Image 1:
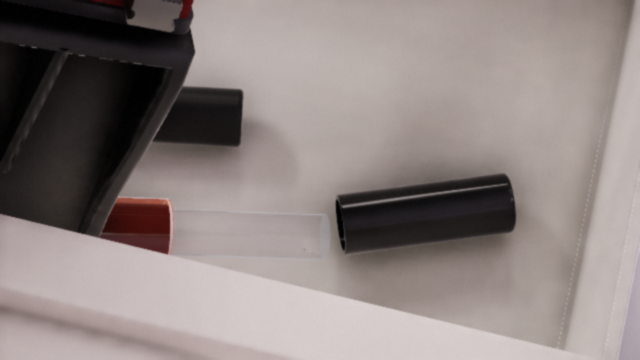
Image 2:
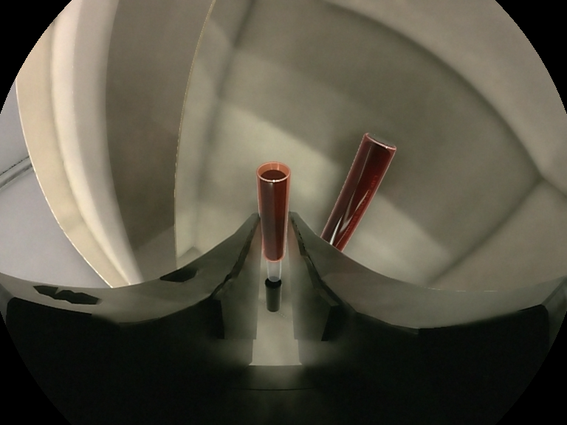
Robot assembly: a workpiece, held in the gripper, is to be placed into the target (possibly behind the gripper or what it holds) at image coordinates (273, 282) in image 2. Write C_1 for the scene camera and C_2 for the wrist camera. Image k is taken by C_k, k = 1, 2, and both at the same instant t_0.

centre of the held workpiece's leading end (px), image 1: [324, 237]
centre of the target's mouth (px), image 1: [340, 225]
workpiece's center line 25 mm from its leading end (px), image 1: [215, 233]
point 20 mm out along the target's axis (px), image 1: [252, 236]
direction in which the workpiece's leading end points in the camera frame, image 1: [0.97, 0.04, 0.25]
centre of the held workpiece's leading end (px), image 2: [274, 276]
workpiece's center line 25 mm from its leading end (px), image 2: [274, 260]
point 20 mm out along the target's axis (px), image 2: [273, 266]
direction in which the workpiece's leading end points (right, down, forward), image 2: [-0.03, 0.69, 0.73]
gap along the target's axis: 3.6 mm
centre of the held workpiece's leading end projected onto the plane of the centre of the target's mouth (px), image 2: [274, 278]
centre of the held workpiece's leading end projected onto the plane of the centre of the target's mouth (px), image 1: [340, 235]

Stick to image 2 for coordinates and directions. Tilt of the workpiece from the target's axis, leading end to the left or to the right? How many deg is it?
1 degree right

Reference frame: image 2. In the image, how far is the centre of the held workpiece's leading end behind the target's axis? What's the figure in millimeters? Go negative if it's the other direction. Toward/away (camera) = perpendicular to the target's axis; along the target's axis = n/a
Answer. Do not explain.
3.8

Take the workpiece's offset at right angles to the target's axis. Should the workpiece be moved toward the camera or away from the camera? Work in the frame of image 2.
toward the camera

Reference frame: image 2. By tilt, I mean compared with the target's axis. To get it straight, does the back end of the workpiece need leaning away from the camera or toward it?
Away from the camera

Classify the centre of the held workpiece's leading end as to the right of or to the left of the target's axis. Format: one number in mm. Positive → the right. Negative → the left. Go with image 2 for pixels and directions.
0.8

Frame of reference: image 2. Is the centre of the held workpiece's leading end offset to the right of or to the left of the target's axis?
right
